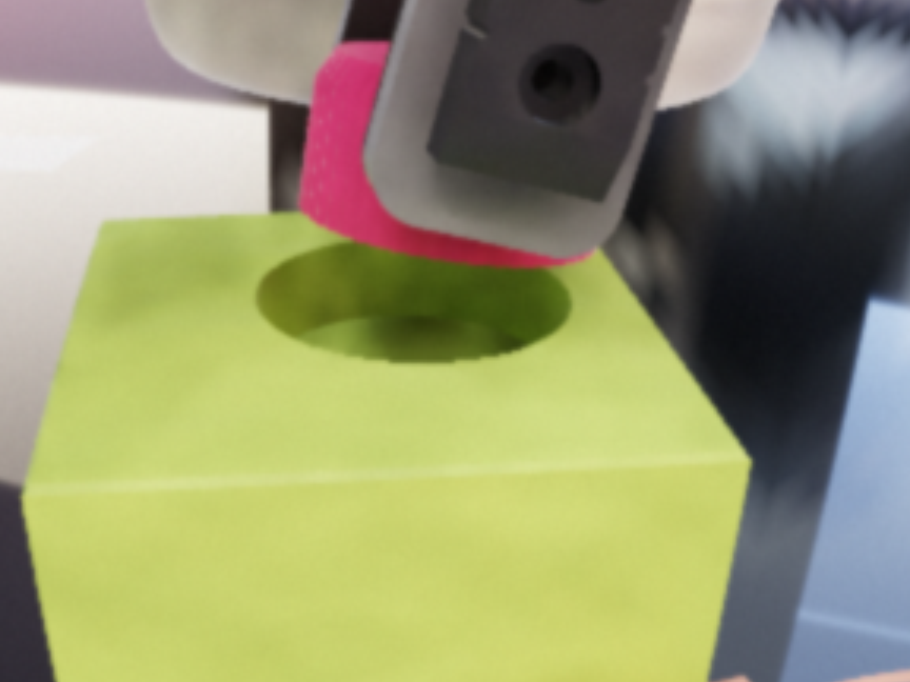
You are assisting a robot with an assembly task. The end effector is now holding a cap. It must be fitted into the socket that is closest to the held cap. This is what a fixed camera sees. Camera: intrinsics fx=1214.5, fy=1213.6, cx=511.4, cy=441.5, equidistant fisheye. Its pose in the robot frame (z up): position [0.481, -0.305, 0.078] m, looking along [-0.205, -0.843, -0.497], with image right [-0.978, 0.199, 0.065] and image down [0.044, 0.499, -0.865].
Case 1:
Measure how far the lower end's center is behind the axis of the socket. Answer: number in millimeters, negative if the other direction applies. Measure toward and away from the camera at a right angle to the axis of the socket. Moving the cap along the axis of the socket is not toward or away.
3.8
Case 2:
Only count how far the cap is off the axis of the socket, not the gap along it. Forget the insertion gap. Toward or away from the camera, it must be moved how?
Toward the camera
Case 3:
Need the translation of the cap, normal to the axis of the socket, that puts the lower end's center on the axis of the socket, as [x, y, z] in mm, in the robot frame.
[3.7, 3.3, 0.0]
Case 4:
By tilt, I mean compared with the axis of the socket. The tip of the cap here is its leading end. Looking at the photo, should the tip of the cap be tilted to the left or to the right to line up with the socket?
To the right.
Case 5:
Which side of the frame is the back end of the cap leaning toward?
Right
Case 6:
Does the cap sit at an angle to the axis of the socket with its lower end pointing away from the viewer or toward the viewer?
toward
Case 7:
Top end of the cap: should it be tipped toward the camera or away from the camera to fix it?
toward
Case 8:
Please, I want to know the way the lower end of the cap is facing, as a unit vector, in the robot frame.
[0.12, 0.08, -0.99]
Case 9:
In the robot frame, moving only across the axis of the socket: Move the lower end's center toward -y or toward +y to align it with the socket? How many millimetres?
3.3 mm +y
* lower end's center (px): [448, 220]
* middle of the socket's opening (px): [413, 292]
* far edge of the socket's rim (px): [417, 237]
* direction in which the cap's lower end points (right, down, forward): [-0.17, 0.90, 0.40]
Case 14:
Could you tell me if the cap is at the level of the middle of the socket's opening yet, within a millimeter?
no
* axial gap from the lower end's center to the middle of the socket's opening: 6.5 mm
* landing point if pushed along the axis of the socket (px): [445, 279]
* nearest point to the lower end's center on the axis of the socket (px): [415, 232]
